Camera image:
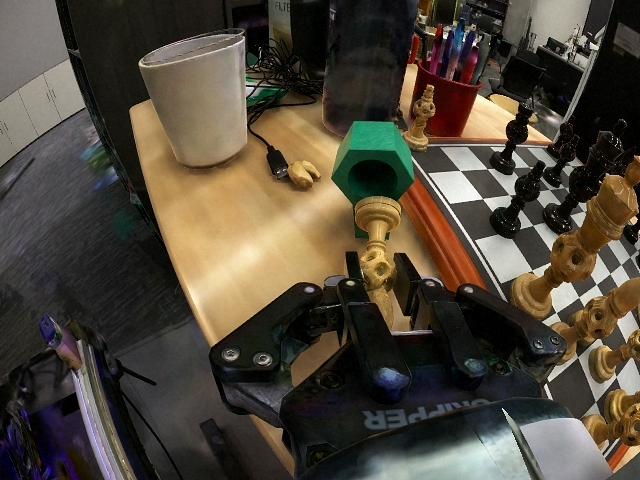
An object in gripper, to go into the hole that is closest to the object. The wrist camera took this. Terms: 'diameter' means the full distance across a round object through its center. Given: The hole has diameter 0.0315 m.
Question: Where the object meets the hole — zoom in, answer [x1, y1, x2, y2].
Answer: [250, 130, 480, 360]
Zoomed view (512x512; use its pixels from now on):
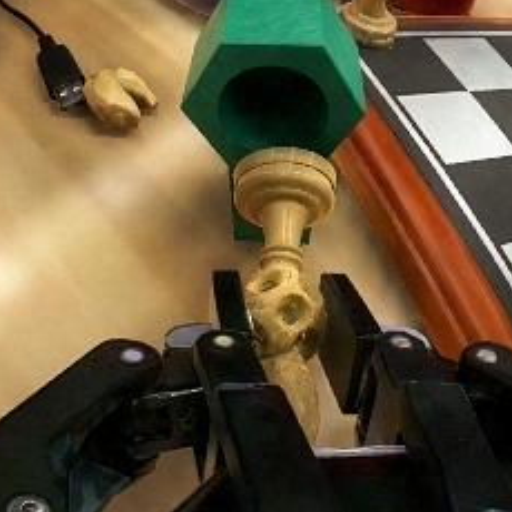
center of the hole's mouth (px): (272, 112)
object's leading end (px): (284, 178)
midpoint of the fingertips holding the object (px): (274, 301)
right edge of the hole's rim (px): (329, 115)
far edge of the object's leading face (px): (282, 205)
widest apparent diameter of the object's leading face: 103 px
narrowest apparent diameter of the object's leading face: 58 px
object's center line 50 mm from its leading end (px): (279, 337)
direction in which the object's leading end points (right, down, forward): [0.12, -0.88, 0.46]
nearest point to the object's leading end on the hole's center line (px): (272, 120)
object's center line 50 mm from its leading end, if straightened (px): (275, 320)
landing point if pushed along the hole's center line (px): (284, 169)
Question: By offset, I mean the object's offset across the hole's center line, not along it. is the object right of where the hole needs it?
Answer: yes
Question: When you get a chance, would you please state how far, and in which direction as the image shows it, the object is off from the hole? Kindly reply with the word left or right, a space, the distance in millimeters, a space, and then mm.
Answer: right 4.4 mm
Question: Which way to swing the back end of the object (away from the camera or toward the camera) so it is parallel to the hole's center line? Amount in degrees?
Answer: toward, 11 deg
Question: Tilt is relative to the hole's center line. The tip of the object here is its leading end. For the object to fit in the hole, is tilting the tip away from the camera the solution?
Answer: Yes
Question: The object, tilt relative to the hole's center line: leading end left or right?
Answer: left
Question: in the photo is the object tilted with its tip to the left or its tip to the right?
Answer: left
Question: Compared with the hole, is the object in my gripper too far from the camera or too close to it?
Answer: It's too far from the camera.
